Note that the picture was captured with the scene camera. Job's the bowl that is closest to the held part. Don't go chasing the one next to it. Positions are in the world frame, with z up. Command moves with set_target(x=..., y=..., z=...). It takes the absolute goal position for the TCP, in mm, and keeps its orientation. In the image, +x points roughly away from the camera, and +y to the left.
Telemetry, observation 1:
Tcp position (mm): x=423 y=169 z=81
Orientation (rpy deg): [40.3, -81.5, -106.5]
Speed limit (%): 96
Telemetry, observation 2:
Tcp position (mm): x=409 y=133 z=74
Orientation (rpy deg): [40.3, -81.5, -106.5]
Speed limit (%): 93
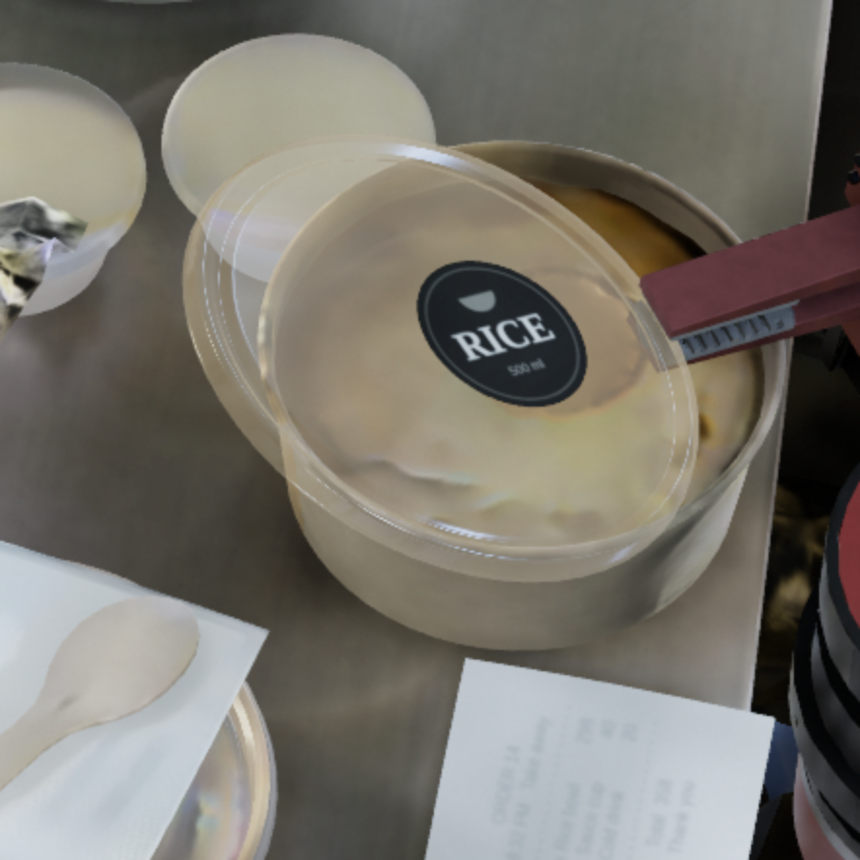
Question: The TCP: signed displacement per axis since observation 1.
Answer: x=-14 y=-36 z=-7
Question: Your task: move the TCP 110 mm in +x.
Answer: set_target(x=519, y=133, z=74)
